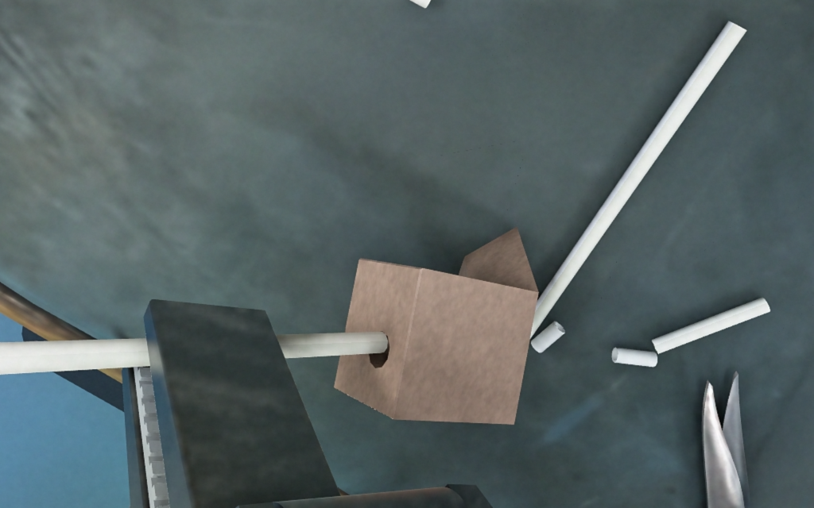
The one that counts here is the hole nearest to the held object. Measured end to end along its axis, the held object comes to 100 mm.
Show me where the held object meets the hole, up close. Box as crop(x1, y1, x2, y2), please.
crop(290, 270, 440, 420)
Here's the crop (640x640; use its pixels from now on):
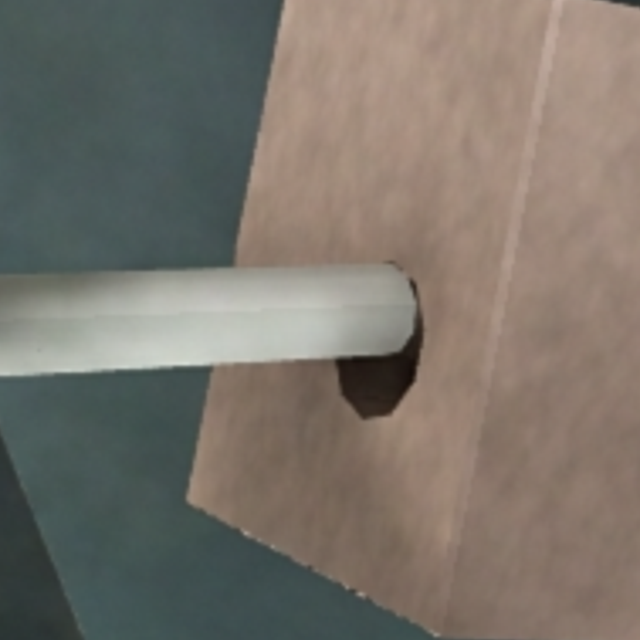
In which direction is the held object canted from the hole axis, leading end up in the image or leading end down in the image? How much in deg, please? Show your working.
Leading end at (386, 309)
20 mm back along its center line: (100, 321)
If it were straight, that would be at (81, 271)
The difference has a component of 46.8 px down in the image
At about 18.69 px/mm, that's 46.8 / 18.69 = 2.5 mm
Its rear end leans asin(2.5 / 20) = 7° that way, so its leading end points up in the image
Final answer: 7 degrees up
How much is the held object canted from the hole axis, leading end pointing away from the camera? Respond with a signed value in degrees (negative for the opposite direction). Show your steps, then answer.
If it were straight, the held object would be seen about 57° from end-on
It's seen about 50° from end-on
Its rear end leans 57 - 50 = 7° towards the camera, so its leading end points away from the camera
Final answer: 7
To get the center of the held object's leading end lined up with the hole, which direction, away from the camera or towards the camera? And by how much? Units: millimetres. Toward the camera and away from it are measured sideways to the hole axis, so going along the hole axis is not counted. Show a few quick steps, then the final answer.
Leading end at (386, 309), hole at (378, 340)
Gap along the axis ≈ 0.7 mm
Pushed straight in, it lands at (396, 310)
Its miss has a component of 14.4 px towards the camera
Scale that way ≈ 9.29 px/mm
Offset = 14.4 / 9.29 = 1.6 mm
Final answer: 1.6 mm away
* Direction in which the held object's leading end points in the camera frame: [0.74, 0.06, 0.67]
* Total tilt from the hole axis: 10 degrees
